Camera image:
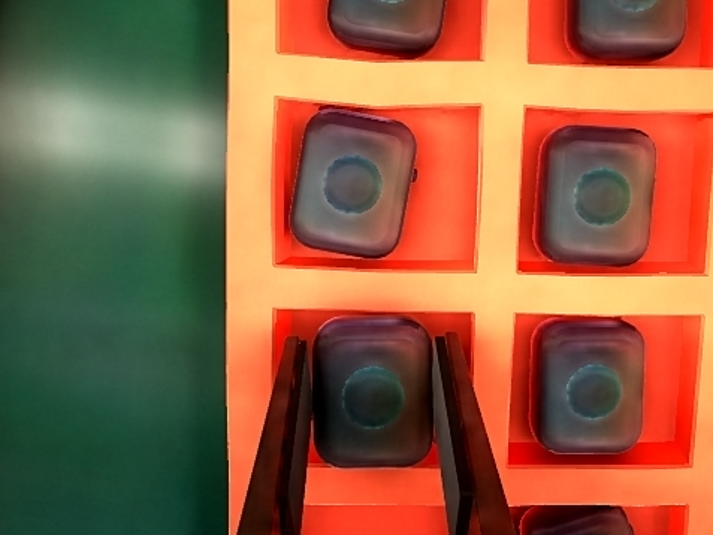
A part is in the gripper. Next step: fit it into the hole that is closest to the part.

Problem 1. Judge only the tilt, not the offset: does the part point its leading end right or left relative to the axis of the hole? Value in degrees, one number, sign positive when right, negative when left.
1

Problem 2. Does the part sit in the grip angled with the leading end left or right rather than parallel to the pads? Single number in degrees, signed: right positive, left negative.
0

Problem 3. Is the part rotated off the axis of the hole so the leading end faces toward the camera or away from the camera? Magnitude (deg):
Away, 4°

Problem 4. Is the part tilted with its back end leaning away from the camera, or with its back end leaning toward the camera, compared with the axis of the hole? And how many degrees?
Toward, 4°

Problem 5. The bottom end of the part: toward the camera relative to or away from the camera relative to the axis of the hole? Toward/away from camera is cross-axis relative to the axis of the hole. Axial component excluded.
Toward

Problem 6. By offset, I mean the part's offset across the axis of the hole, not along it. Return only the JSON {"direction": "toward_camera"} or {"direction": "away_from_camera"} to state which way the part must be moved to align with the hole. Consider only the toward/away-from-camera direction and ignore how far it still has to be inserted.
{"direction": "away_from_camera"}
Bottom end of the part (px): (373, 385)
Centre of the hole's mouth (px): (373, 389)
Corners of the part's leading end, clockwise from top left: (315, 315), (429, 313), (430, 454), (316, 456)
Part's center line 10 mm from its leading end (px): (373, 395)
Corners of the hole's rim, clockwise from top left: (275, 308), (475, 312), (468, 467), (272, 465)
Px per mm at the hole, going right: 2.9
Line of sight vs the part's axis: 18°
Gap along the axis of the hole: 2.3 mm
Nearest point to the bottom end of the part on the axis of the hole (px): (373, 392)
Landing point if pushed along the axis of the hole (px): (373, 382)
